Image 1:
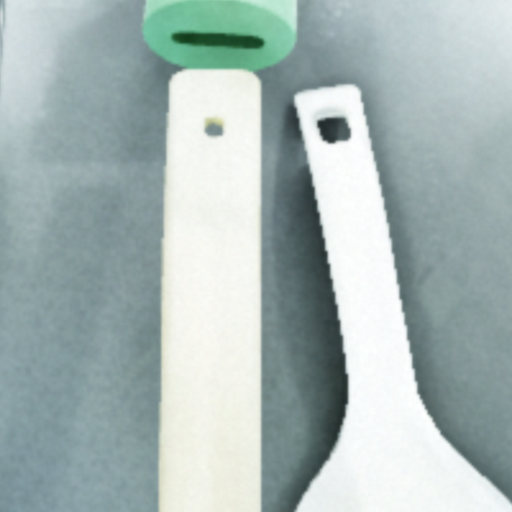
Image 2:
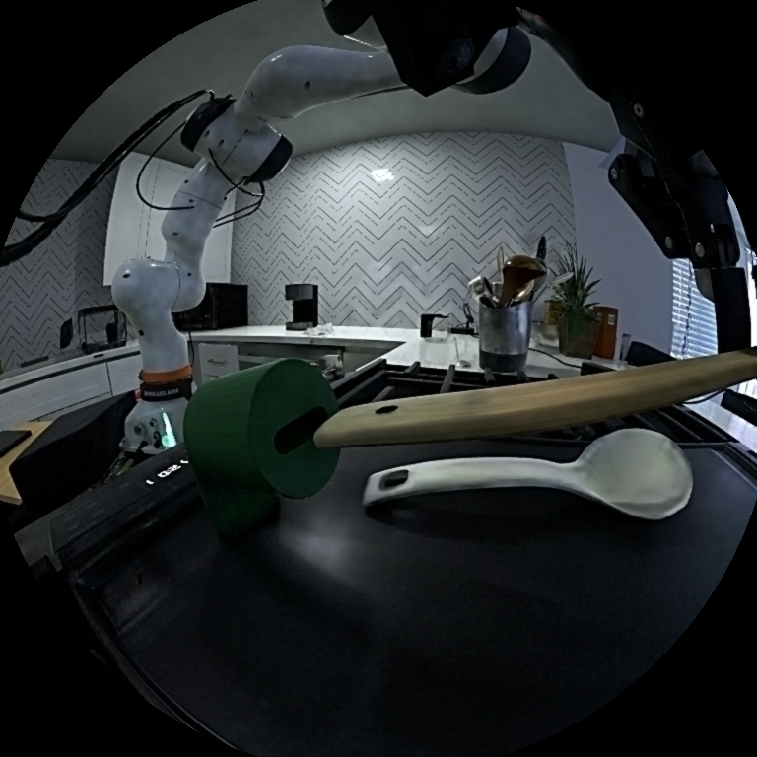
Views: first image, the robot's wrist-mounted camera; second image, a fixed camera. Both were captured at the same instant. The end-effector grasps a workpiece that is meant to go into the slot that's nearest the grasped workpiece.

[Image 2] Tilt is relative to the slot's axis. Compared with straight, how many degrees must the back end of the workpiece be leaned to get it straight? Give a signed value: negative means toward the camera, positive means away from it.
-4°
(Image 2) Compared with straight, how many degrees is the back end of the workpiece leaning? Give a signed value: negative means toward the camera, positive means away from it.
+4°
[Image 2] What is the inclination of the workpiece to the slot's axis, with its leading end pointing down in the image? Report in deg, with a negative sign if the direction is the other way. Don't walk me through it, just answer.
1
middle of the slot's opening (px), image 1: (217, 40)
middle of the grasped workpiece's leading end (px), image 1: (214, 73)
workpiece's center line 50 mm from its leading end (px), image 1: (214, 246)
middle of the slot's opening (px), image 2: (303, 427)
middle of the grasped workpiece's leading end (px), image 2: (332, 426)
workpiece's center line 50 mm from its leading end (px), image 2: (508, 405)
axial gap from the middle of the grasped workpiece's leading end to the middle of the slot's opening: 11.4 mm
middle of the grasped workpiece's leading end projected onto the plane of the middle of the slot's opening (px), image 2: (303, 427)
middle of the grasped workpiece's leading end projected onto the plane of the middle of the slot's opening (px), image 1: (217, 39)
